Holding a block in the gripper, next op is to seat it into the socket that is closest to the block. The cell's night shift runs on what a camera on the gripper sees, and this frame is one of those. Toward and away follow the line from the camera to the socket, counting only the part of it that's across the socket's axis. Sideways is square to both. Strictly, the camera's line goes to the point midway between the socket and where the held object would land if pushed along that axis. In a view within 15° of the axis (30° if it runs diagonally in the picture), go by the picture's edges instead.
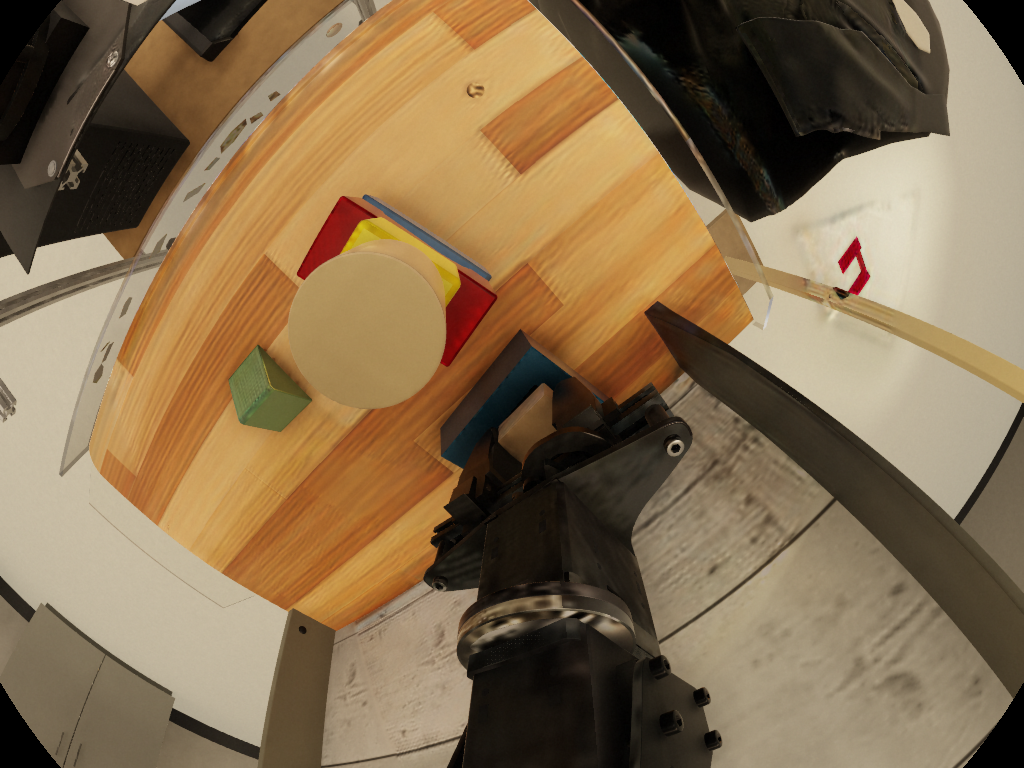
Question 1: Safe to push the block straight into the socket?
No. Tilt the block's back end 10° to the right and 6° further from the camera, pivoting on its leading end. Roll it 2° anticlockwise, as seen from its back end. Shift the block 3.1 mm to the left and 3.4 mm further from the camera. Then guide it straight in.
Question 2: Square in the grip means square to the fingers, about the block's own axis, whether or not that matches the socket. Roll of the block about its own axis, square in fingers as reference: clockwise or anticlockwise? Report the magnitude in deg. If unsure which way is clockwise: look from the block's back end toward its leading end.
8° anticlockwise
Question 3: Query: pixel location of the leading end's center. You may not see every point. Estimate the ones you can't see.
(544, 425)
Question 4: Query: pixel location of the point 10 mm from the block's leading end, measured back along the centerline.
(545, 436)
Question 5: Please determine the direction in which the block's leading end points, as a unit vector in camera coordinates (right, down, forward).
[0.03, -0.38, 0.92]
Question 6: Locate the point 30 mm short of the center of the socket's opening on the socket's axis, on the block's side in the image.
(554, 464)
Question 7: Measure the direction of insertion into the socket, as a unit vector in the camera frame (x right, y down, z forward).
[-0.16, -0.40, 0.90]
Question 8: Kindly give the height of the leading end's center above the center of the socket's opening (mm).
5.5
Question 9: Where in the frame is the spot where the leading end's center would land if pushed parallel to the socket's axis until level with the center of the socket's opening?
(541, 419)
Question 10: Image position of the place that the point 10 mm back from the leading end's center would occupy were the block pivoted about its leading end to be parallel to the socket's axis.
(549, 436)
